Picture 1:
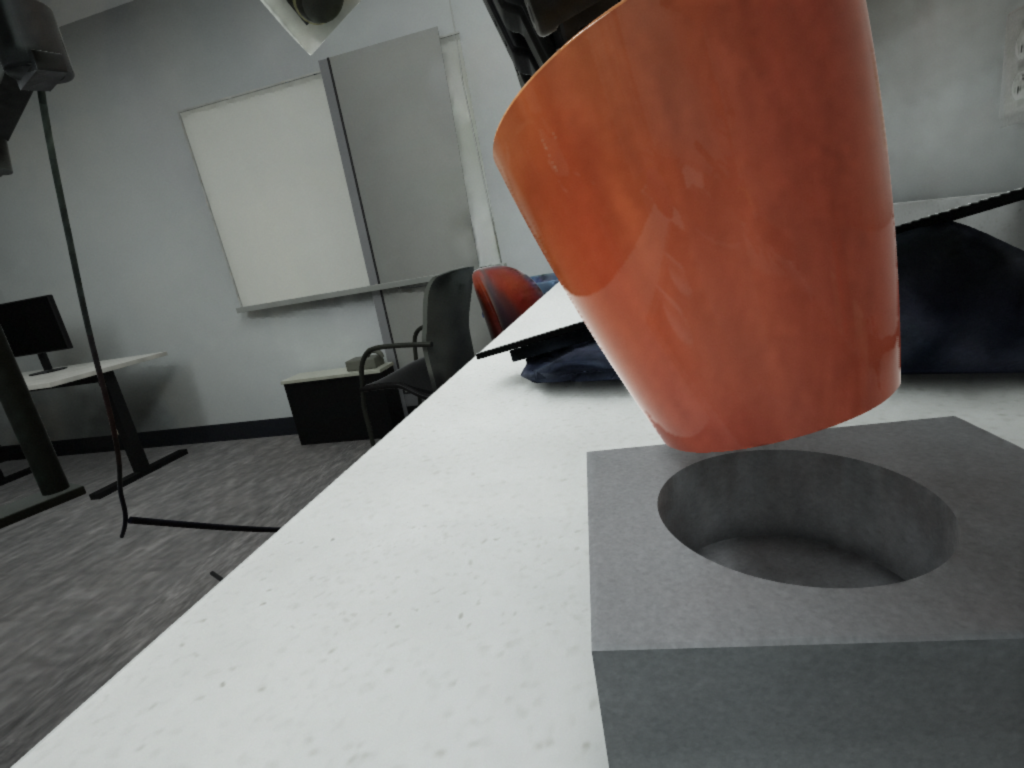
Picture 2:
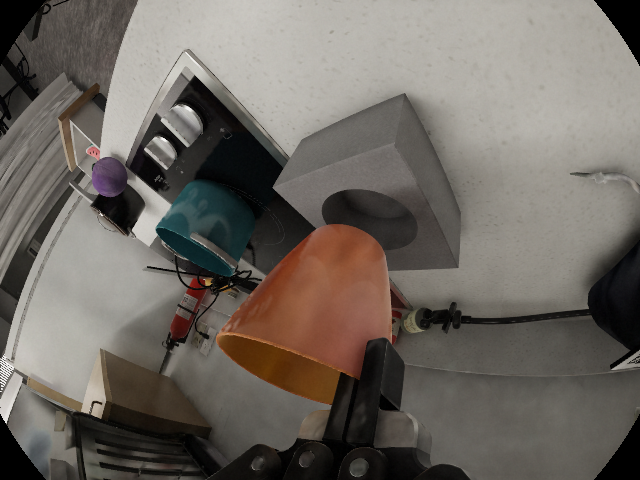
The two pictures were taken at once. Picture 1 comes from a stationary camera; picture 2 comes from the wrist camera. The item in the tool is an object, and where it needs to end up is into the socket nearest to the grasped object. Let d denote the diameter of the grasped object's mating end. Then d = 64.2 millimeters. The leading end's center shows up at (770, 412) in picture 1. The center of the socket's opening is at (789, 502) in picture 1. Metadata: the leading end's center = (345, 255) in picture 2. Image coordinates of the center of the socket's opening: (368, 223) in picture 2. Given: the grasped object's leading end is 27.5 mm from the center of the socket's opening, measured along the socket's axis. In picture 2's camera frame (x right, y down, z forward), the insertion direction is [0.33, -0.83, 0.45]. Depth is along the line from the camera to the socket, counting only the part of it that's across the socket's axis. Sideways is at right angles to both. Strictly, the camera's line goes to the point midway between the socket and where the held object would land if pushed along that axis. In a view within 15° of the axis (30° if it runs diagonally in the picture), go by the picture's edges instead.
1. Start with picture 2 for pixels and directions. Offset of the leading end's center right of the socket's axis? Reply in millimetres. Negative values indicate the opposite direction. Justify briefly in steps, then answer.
Leading end at (345, 255), socket at (368, 223)
Gap along the axis ≈ 27.5 mm
Pushed straight in, it lands at (356, 219)
Its miss has a component of 12.4 px left
Scale that way ≈ 1.52 px/mm
Offset = 12.4 / 1.52 = 8.2 mm
So: -8.2
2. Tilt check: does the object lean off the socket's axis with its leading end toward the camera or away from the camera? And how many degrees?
17° away
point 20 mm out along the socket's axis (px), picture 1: (787, 430)
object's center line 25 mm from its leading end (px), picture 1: (734, 311)
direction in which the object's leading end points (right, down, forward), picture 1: [0.36, 0.93, 0.04]
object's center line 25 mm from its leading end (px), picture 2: (333, 288)
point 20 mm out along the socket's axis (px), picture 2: (361, 249)
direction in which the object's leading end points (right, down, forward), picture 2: [0.32, -0.65, 0.68]
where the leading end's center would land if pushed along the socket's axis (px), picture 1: (774, 516)
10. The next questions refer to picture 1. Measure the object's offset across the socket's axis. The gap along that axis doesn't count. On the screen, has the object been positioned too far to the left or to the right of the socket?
It has been positioned too far to the left.
